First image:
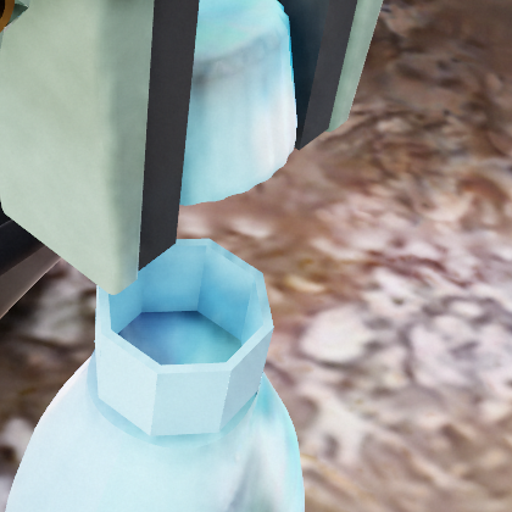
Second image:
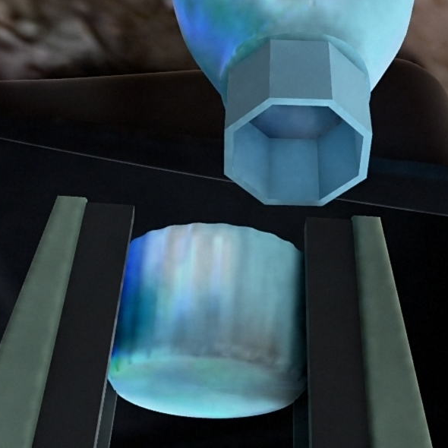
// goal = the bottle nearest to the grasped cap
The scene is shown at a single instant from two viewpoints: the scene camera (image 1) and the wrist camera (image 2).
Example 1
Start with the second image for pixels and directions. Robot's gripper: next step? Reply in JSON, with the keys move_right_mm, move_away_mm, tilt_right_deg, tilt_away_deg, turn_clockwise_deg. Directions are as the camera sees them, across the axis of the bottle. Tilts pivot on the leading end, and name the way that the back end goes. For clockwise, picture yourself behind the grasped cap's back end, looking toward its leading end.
{"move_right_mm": 13.0, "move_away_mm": -11.6, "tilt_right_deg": 1, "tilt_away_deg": -15, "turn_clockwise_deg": 0}
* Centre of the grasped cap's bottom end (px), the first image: [187, 142]
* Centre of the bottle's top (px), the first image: [185, 302]
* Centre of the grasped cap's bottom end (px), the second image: [215, 268]
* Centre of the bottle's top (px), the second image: [296, 154]
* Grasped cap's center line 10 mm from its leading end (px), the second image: [210, 326]
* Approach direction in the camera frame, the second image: [-0.02, -0.61, 0.80]
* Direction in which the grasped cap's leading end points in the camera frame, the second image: [0.01, -0.79, 0.62]
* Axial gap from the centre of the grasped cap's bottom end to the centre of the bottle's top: 15.3 mm
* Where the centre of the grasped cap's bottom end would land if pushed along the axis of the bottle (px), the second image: [220, 200]
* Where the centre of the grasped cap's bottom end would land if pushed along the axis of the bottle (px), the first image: [179, 215]
